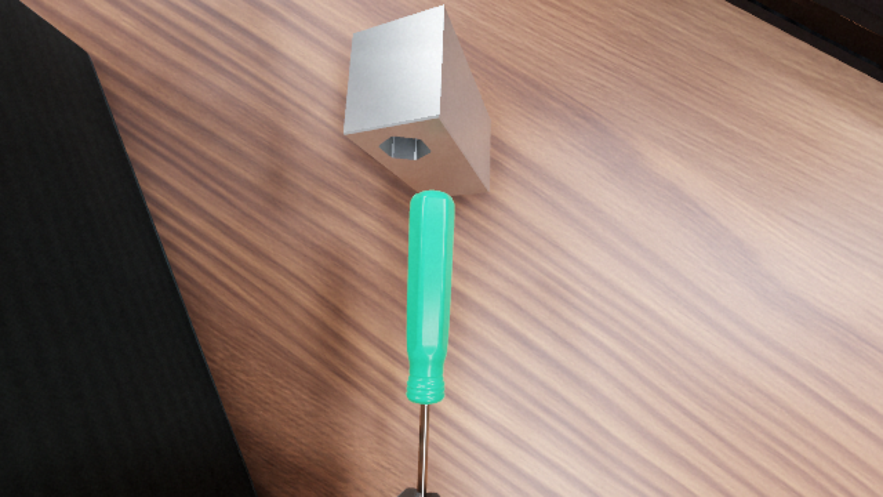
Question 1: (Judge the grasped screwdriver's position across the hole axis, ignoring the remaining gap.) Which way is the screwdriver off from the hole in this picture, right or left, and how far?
Right, 8.1 mm
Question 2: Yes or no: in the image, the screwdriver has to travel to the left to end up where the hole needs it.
Yes
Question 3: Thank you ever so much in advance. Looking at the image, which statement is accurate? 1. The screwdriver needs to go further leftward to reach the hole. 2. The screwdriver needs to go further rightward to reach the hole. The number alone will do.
1
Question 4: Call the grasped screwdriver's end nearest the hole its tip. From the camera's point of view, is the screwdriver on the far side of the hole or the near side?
The near side
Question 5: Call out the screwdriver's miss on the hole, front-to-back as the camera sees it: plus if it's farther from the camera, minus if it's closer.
-2.7 mm
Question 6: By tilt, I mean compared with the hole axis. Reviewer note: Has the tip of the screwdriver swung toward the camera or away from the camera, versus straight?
The tip has swung 3° toward the camera.
